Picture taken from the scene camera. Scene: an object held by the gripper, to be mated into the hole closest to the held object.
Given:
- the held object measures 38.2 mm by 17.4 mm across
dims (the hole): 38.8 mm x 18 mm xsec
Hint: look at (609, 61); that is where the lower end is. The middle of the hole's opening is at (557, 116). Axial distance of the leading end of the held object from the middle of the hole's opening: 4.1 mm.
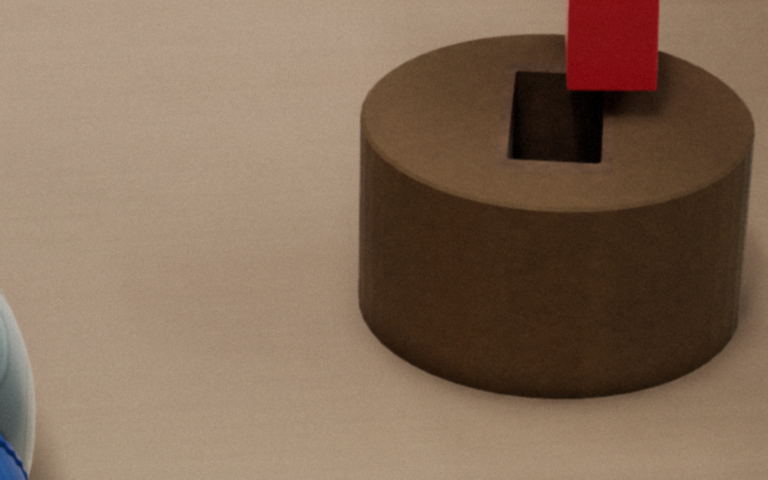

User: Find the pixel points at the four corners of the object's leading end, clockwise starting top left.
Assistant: (564, 32), (649, 32), (657, 91), (567, 90)
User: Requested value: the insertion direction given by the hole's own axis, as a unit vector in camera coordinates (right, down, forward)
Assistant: [-0.01, 0.88, 0.48]
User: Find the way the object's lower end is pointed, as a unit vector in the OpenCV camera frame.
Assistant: [0.00, 0.93, 0.36]
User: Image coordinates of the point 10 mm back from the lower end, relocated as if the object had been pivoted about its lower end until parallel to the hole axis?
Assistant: (611, 15)
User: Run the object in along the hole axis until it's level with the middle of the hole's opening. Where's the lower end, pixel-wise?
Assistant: (608, 79)
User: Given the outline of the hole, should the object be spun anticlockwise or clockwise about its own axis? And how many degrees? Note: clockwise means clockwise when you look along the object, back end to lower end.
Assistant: Clockwise, 2 deg
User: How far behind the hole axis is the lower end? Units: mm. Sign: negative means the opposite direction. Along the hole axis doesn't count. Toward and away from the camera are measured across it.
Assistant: 17.3
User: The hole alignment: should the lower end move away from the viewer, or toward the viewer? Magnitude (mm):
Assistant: Toward, 17.3 mm
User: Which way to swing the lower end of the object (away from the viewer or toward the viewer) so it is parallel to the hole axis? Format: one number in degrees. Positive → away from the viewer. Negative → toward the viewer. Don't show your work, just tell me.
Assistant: 8
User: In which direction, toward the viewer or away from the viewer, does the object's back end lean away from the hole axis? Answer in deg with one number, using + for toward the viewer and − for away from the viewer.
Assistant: -8
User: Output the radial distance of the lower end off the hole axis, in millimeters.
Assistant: 19.9 mm
